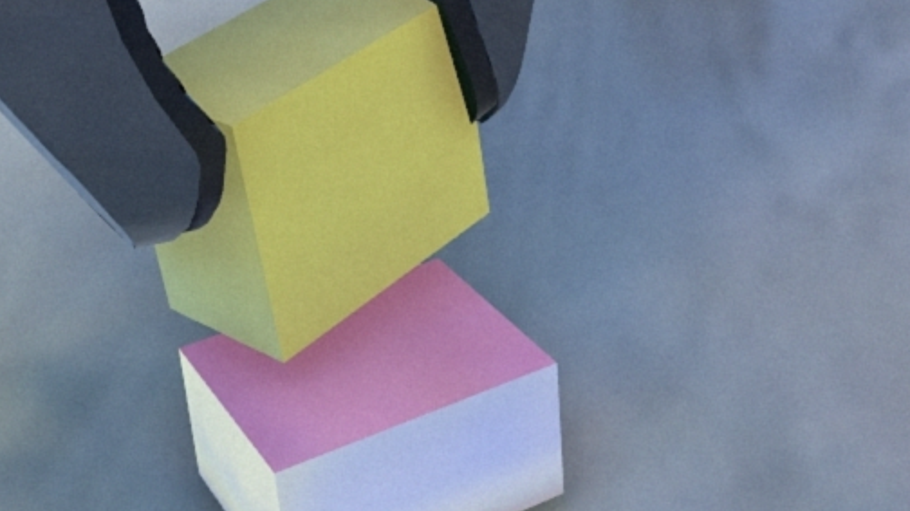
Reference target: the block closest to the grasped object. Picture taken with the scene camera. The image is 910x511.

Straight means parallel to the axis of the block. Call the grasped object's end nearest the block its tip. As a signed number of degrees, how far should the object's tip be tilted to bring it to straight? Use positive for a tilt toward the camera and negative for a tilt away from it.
+3°
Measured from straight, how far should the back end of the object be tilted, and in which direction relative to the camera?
3°, away from the camera
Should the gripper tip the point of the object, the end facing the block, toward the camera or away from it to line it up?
Toward the camera
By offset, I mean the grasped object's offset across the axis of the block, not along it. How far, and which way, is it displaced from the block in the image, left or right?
2 mm left
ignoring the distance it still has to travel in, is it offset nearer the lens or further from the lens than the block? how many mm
further from the lens, 13 mm
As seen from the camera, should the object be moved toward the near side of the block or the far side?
near
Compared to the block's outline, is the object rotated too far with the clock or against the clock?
against
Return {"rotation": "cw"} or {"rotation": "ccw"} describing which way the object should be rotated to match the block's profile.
{"rotation": "cw"}
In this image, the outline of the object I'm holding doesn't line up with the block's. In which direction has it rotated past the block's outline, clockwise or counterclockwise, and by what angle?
Counterclockwise, 19°.
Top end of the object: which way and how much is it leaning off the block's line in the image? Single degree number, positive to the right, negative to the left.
-4°
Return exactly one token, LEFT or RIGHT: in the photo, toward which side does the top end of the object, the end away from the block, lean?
LEFT
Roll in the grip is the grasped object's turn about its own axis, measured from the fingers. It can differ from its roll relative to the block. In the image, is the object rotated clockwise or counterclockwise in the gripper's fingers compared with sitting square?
counterclockwise
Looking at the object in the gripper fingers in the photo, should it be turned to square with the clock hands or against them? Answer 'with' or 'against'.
with
